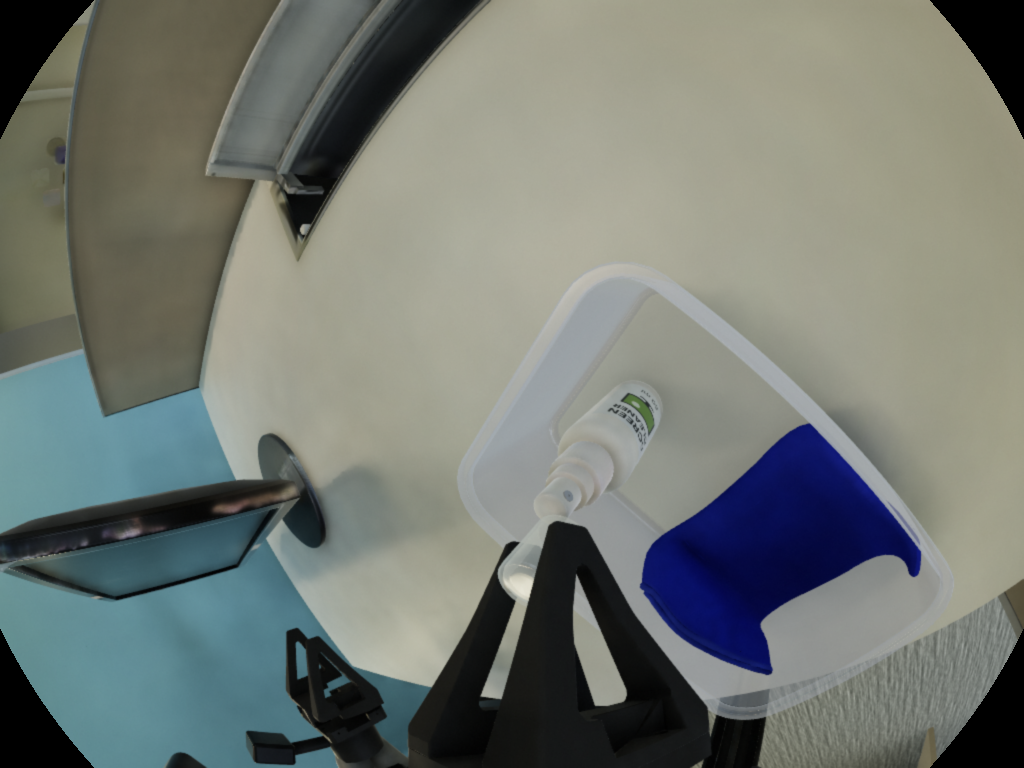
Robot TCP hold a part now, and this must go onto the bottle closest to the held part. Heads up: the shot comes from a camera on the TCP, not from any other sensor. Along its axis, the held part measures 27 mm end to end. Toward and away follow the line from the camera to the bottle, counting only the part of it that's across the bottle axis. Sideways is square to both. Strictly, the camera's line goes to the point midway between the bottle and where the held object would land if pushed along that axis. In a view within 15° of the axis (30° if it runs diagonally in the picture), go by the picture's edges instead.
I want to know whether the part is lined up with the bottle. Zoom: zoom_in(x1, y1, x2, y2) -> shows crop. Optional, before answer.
zoom_in(510, 470, 650, 610)
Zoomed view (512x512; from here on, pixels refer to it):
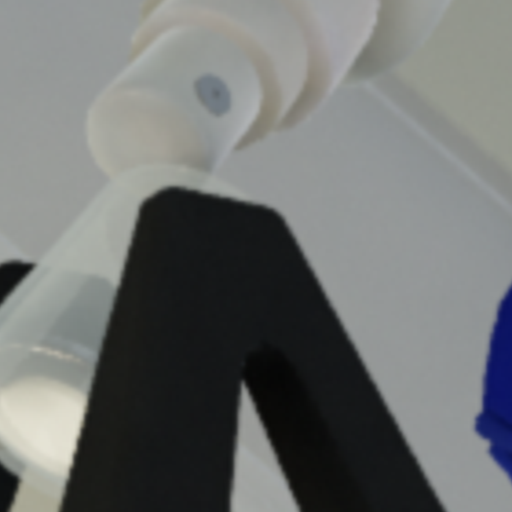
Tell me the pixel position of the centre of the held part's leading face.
[195, 250]
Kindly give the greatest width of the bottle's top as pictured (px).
136 px
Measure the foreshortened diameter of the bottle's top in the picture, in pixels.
102 px
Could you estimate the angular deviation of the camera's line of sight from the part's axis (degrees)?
47°
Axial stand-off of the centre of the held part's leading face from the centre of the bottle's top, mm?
2.4 mm
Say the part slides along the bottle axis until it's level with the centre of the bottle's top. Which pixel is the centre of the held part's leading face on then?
[205, 236]
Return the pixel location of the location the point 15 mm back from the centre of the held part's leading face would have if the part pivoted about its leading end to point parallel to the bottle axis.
[124, 340]
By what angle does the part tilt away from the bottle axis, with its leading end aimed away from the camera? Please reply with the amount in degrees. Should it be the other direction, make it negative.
-4
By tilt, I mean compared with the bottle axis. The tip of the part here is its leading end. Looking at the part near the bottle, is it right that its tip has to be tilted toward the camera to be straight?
No
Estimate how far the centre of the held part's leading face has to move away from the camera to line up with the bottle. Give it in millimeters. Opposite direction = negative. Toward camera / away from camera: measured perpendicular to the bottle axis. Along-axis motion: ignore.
-4.2
